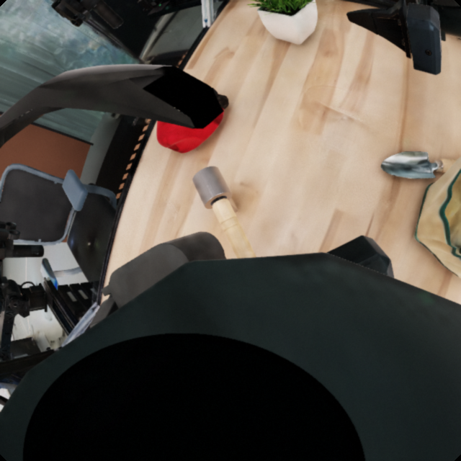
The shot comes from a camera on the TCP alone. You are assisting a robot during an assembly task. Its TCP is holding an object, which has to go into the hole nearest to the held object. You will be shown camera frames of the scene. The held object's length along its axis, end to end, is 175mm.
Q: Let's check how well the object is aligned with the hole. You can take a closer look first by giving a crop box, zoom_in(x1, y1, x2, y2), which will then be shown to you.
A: zoom_in(160, 160, 270, 270)
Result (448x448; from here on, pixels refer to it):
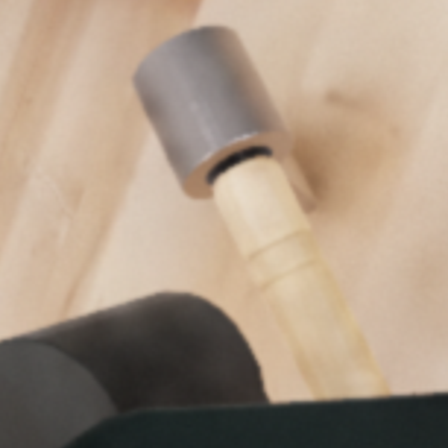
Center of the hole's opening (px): [239, 166]
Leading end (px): [239, 167]
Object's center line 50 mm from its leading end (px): [338, 364]
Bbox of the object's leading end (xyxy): [210, 151, 268, 182]
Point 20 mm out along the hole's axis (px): [274, 236]
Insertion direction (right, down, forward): [-0.43, -0.87, 0.23]
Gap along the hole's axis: 5.2 mm
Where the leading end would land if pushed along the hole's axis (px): [230, 148]
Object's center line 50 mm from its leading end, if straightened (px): [337, 362]
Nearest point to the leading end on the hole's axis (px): [248, 184]
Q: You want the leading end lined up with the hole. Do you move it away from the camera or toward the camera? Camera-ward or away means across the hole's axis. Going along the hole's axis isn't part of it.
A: Away
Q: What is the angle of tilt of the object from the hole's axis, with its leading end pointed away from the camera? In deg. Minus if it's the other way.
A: -11
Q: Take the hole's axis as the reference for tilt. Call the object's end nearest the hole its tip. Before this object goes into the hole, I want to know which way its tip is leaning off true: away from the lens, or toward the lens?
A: Toward the lens
